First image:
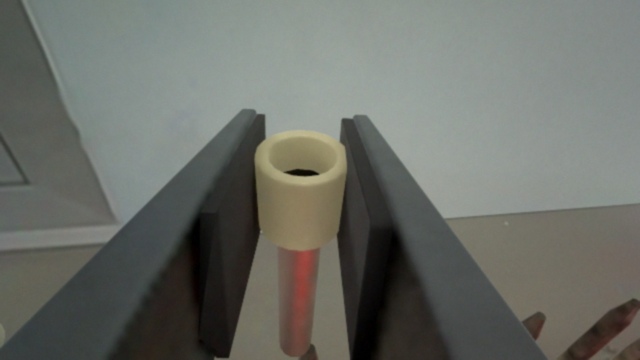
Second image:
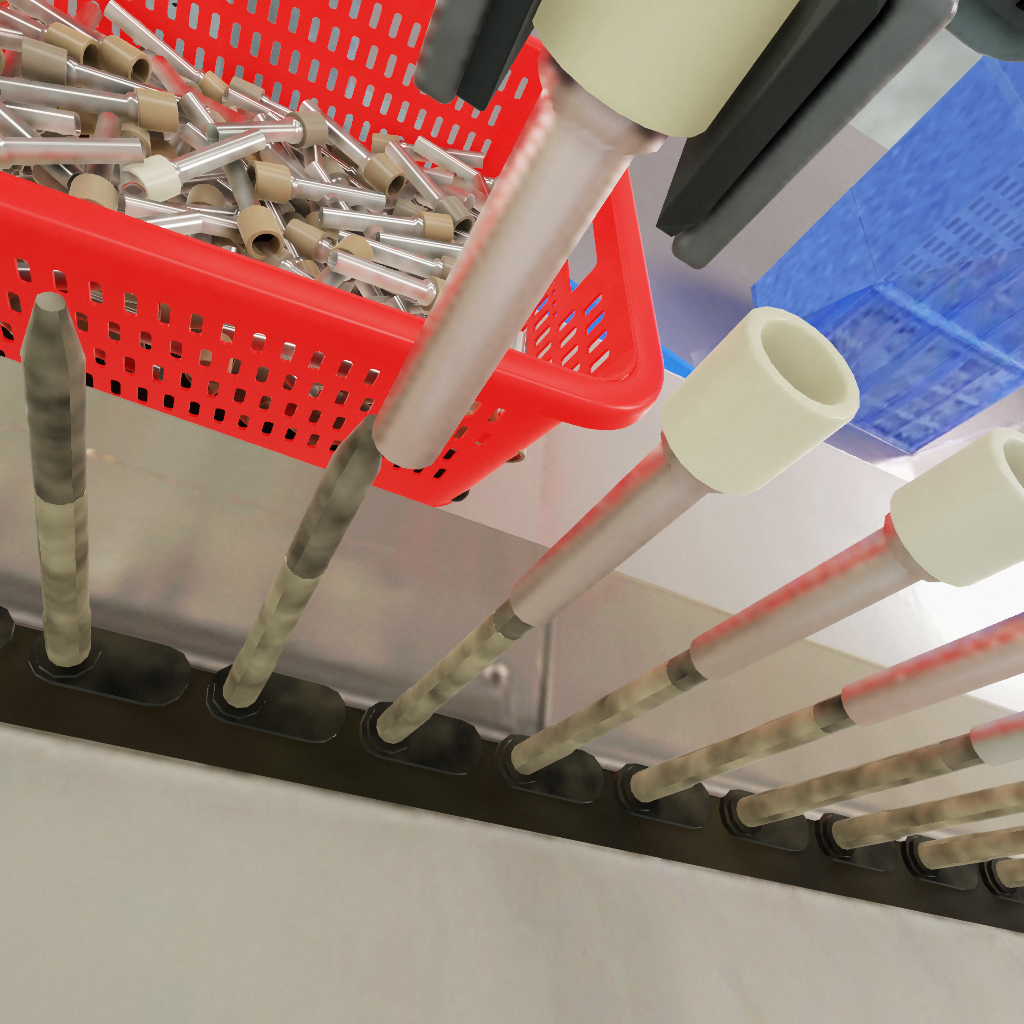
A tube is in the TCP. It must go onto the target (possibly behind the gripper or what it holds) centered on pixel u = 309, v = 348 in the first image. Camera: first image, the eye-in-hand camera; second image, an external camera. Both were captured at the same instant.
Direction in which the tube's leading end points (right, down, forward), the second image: [-0.44, 0.51, 0.74]
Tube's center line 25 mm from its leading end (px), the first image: [296, 304]
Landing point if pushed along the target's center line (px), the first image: [295, 343]
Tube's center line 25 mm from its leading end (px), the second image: [464, 338]
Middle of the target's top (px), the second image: [375, 423]
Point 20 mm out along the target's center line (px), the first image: [312, 320]
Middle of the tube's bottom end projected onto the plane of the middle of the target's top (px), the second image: [402, 446]
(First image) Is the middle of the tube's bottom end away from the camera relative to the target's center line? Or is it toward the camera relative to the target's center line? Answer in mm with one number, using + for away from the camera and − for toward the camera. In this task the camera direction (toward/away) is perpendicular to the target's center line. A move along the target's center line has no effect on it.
1.6
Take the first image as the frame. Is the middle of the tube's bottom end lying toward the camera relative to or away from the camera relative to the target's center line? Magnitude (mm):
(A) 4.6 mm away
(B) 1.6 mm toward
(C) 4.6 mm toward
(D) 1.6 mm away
D
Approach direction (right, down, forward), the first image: [-0.07, 0.79, 0.61]
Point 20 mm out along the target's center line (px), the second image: [415, 344]
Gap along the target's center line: 2.0 mm
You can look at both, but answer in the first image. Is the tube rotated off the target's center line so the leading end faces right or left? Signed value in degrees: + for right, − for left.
0
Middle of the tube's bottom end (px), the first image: [295, 340]
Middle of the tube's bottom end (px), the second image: [406, 439]
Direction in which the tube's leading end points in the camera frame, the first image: [-0.07, 0.78, 0.62]
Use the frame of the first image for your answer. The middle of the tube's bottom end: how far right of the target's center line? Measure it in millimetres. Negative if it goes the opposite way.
-5.8
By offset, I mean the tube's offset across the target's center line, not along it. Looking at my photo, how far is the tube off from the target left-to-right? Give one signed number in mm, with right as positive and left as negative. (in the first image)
-5.8 mm
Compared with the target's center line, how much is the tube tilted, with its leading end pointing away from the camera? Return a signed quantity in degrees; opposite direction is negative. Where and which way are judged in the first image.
1
